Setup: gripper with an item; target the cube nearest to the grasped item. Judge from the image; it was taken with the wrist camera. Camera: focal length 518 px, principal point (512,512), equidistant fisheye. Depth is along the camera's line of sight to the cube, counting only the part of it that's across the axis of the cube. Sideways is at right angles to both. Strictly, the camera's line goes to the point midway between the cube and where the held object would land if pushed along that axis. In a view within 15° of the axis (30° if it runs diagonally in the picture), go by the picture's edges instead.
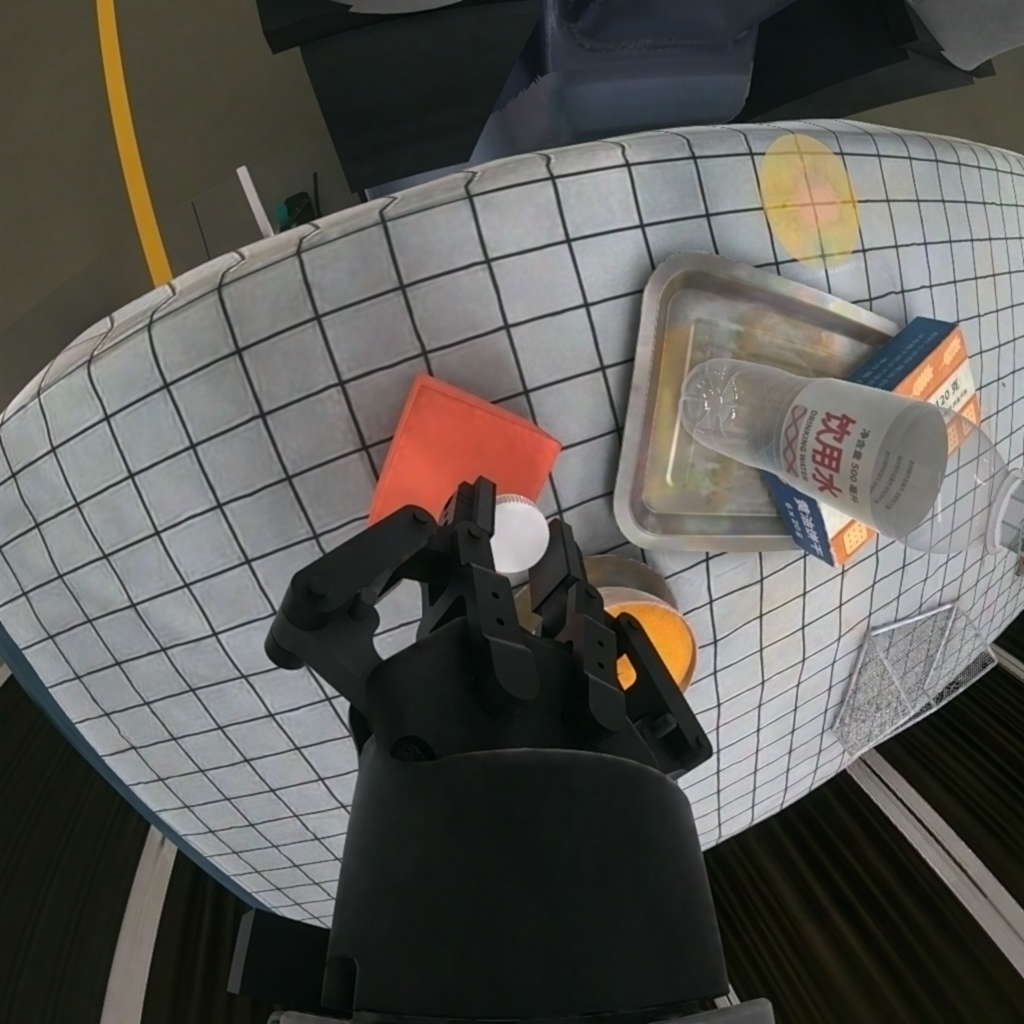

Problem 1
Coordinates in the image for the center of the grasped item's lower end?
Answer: (507,528)
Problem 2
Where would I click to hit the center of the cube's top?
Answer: (462,489)
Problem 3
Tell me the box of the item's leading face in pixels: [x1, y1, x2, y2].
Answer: [470, 493, 543, 562]
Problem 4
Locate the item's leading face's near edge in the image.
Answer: (493,496)
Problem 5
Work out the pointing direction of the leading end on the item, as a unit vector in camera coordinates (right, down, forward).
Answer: [-0.16, -0.32, 0.93]
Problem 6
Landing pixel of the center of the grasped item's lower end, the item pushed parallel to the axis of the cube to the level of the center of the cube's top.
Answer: (496,508)
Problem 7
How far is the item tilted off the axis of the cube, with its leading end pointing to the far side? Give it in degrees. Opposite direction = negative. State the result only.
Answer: +2.7
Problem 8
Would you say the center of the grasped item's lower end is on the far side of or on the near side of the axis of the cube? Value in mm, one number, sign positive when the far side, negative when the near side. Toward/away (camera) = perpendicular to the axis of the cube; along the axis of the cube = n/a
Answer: +14.7
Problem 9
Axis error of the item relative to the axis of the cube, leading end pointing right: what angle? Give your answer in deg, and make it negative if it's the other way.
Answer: +1.6
